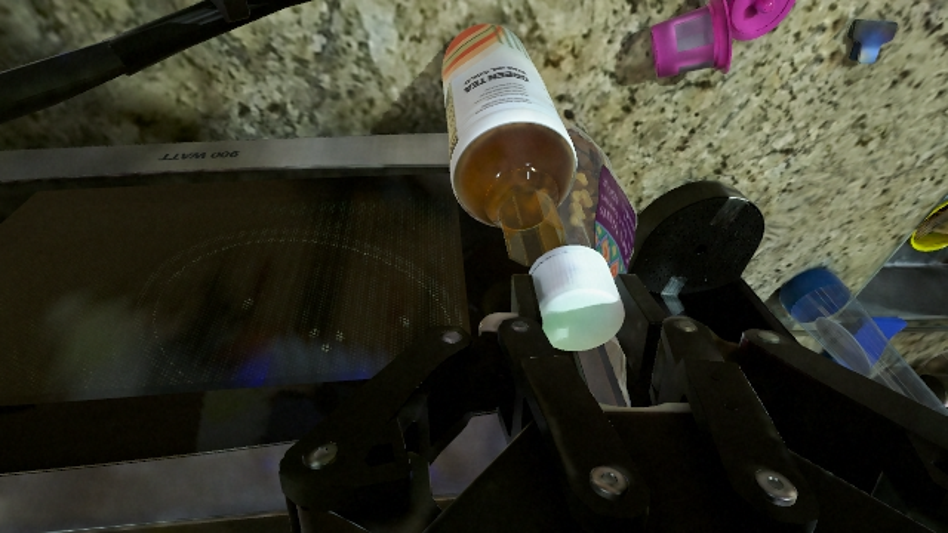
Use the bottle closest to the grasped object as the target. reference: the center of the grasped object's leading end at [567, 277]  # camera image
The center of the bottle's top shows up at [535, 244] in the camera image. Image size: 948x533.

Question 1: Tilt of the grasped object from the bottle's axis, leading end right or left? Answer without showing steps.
Right
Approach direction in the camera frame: [-0.09, -0.67, 0.74]
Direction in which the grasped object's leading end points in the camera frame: [0.03, -0.64, 0.77]
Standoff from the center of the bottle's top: 22.2 mm
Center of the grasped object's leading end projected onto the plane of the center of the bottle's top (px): [554, 240]
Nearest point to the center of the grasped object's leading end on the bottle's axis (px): [547, 281]
